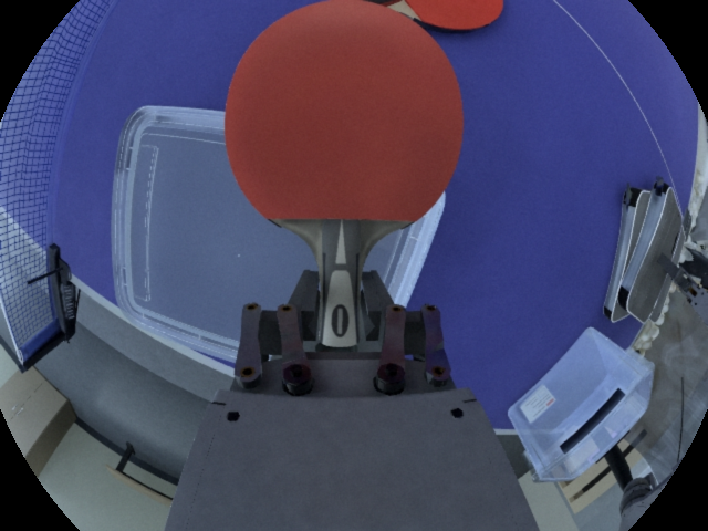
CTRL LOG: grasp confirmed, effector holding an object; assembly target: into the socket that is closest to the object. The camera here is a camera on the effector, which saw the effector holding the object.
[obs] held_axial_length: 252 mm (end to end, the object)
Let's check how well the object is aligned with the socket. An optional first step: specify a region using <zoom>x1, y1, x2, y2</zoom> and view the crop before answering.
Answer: <zoom>210, 180, 420, 390</zoom>
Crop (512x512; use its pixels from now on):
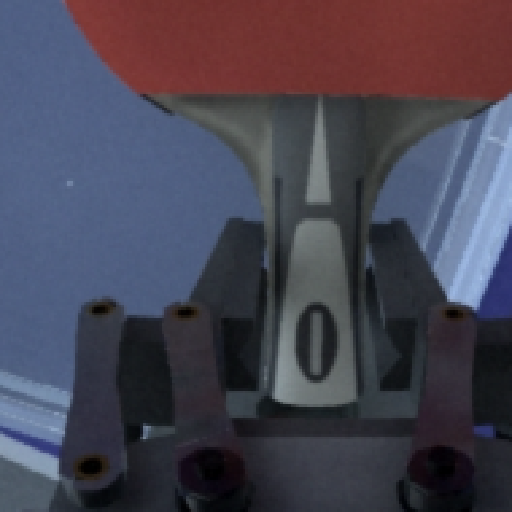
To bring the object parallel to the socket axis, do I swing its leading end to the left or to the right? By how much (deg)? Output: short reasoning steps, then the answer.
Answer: Leading end at (315,384)
50 mm back along its center line: (316,255)
If it were straight, that would be at (316,250)
The difference has a component of 0.9 px to the right
At about 3.31 px/mm, that's 0.9 / 3.31 = 0.3 mm
Its rear end leans asin(0.3 / 50) = 0° that way
Answer: 0°
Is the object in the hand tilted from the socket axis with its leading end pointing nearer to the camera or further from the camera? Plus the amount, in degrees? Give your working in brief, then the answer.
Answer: If it were straight, the object would be seen about 54° from end-on
It's seen about 51° from end-on
Its rear end leans 54 - 51 = 3° nearer to the camera, so its leading end points further from the camera
Answer: 3° further
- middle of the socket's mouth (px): (308,409)
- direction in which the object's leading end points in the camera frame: [-0.04, 0.92, 0.40]
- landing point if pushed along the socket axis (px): (315,406)
